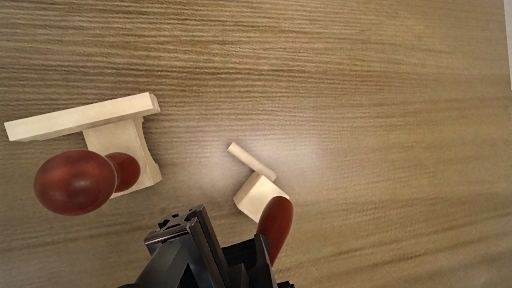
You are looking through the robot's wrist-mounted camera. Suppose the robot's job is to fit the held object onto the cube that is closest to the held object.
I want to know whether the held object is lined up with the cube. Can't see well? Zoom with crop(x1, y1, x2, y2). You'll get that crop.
crop(210, 140, 350, 280)
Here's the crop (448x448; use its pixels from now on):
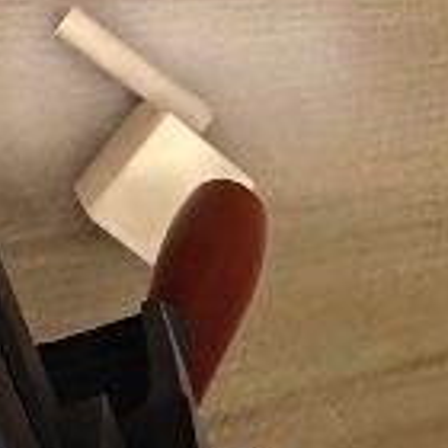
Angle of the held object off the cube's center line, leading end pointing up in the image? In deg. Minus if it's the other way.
17
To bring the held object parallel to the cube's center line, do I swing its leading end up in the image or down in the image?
Down
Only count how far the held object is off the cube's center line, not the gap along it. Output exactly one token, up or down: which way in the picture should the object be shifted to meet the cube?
down
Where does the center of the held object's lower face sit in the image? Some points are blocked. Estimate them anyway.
(226, 214)
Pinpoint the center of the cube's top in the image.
(175, 199)
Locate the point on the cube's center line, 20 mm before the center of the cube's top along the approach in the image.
(202, 223)
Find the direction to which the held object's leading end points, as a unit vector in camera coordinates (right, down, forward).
[0.30, -0.27, 0.92]
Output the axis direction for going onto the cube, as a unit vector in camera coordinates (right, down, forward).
[-0.23, 0.03, 0.97]
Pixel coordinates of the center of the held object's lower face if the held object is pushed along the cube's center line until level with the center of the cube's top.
(197, 192)
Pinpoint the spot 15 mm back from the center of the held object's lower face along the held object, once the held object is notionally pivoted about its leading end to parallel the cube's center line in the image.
(254, 235)
